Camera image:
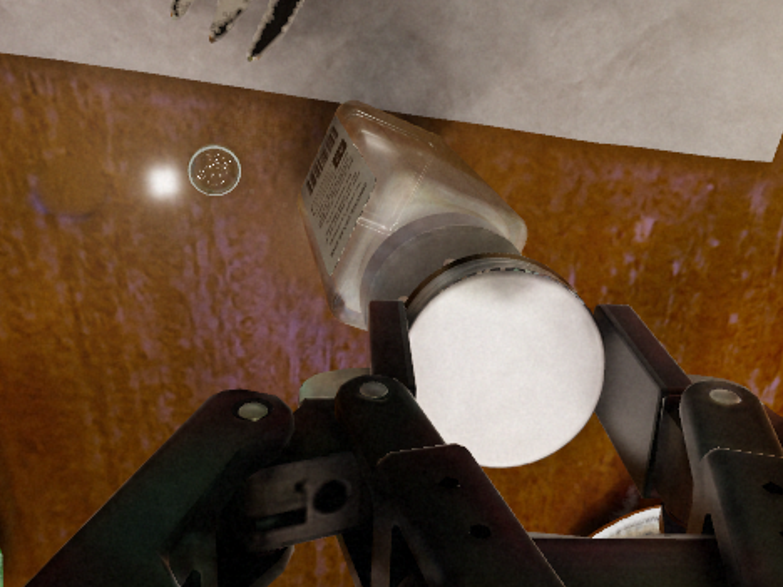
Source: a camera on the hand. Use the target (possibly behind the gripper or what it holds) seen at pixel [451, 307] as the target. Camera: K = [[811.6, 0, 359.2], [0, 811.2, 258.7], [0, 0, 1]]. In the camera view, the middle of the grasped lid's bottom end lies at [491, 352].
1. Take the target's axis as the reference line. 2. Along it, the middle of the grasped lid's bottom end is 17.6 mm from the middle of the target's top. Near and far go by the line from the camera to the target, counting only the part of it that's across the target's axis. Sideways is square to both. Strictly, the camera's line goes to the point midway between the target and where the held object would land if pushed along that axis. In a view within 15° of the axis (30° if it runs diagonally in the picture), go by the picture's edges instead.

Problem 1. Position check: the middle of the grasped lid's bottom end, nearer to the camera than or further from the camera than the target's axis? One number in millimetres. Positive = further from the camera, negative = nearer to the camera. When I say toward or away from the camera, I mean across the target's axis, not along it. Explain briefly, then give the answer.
Leading end at [491, 352], target at [451, 307]
Gap along the axis ≈ 17.6 mm
Pushed straight on, it lands at [467, 314]
Its miss has a component of 14.6 px further from the camera
Scale that way ≈ 3.65 px/mm
Offset = 14.6 / 3.65 = 4.0 mm
So: +4.0

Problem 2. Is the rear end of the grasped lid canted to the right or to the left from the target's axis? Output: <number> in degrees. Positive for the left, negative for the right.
0

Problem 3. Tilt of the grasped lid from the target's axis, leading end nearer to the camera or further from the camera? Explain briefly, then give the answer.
If it were straight, the grasped lid would be seen about 36° from end-on
It's seen about 19° from end-on
Its rear end leans 36 - 19 = 17° nearer to the camera, so its leading end points further from the camera
So: Further
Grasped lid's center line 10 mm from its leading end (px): [500, 366]
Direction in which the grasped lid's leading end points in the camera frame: [-0.02, -0.17, 0.99]
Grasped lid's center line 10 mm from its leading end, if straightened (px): [507, 377]
